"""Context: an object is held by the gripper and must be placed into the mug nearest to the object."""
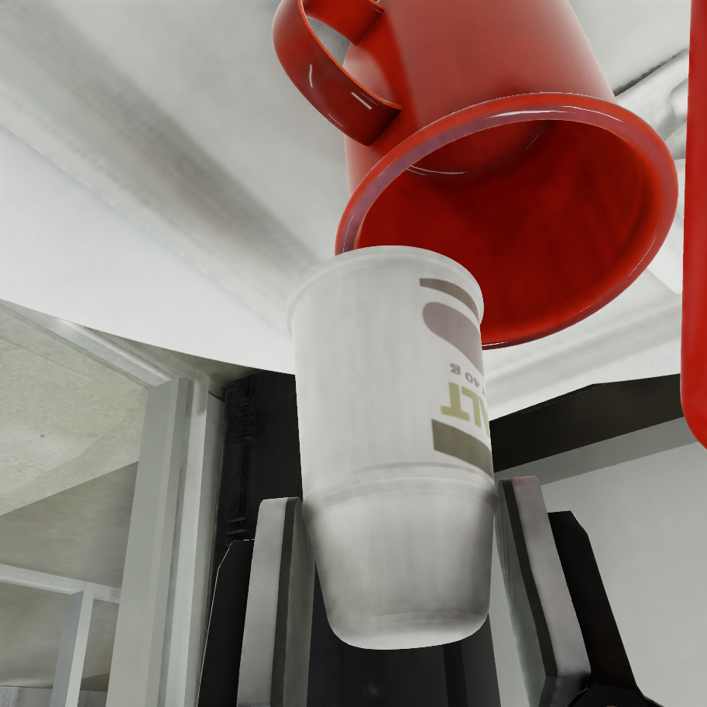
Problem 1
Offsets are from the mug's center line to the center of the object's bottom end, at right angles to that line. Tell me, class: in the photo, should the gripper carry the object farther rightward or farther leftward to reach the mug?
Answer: It should carry it farther rightward.
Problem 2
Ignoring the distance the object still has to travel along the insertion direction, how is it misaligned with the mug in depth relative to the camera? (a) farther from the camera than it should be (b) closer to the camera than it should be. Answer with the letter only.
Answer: b
